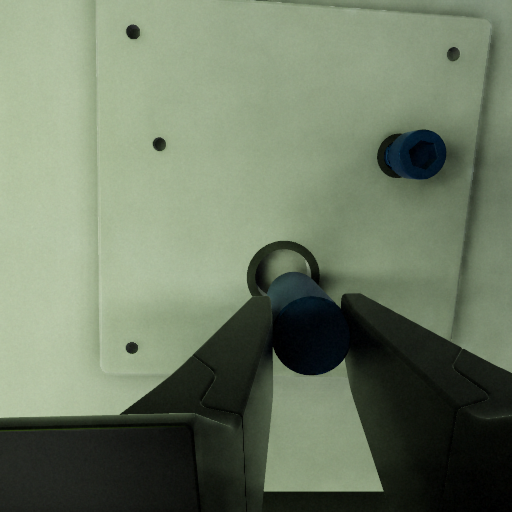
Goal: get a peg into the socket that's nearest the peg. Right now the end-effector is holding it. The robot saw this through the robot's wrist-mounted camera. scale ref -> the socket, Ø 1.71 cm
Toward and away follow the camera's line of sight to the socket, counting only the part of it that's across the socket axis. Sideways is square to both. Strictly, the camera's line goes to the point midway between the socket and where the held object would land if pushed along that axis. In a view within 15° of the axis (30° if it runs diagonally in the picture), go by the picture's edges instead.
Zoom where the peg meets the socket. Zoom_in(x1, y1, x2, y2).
zoom_in(160, 210, 380, 430)
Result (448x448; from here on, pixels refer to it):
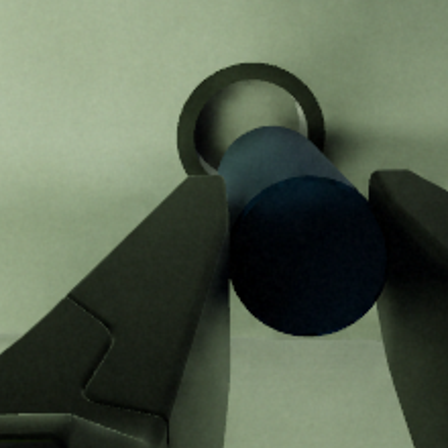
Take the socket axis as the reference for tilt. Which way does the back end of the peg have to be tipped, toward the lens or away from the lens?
Away from the lens
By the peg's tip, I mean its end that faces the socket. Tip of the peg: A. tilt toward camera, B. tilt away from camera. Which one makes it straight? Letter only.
A
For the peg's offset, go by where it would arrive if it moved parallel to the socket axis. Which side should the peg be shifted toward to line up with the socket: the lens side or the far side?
the lens side
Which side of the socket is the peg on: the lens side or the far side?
the far side
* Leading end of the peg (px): x=271, y=179
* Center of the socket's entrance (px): x=251, y=136
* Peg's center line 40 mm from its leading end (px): x=299, y=237
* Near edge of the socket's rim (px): x=224, y=86
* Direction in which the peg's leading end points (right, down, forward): [0.00, -0.07, 1.00]
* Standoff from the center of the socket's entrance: 3 mm
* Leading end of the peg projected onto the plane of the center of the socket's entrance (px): x=269, y=175
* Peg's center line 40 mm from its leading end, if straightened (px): x=324, y=281
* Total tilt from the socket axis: 8°
